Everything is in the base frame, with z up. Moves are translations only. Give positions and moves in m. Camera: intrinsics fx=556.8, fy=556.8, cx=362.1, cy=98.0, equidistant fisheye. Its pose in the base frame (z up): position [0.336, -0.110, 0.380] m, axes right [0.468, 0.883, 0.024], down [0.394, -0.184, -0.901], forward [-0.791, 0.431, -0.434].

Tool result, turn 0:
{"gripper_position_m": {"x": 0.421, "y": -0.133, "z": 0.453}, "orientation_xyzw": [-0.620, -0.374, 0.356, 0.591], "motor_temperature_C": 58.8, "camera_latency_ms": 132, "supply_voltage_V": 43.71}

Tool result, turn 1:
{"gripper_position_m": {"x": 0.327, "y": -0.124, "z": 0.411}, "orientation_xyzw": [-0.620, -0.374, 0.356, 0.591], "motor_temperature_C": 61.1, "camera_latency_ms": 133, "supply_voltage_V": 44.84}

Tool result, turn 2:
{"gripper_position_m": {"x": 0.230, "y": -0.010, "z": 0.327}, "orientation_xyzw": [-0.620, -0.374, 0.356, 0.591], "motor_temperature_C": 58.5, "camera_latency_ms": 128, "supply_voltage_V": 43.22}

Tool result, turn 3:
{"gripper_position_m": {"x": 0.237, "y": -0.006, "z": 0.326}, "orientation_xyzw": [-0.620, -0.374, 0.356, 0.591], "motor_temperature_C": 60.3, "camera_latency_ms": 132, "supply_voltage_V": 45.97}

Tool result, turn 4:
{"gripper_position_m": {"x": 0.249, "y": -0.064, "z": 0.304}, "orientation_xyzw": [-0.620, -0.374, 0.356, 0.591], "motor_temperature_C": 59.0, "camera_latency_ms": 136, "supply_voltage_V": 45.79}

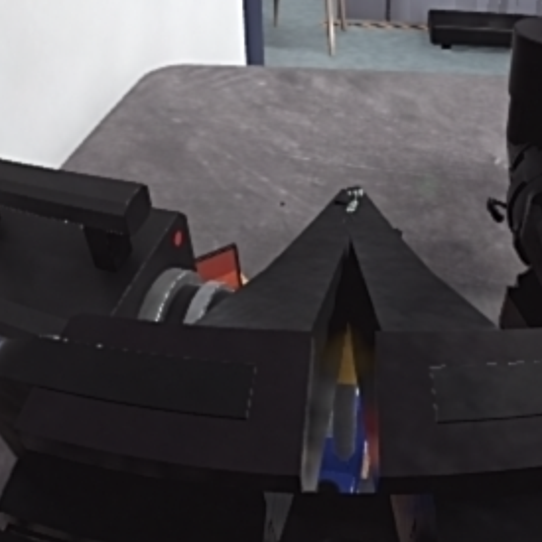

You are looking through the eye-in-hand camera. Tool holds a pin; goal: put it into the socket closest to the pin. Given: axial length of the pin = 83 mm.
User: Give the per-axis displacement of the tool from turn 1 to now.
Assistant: {"x": -0.078, "y": 0.060, "z": -0.107}
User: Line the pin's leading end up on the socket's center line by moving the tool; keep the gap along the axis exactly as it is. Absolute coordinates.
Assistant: {"x": 0.254, "y": -0.073, "z": 0.304}
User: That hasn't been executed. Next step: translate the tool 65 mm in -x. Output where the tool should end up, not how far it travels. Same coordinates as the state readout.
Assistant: {"x": 0.184, "y": -0.064, "z": 0.304}
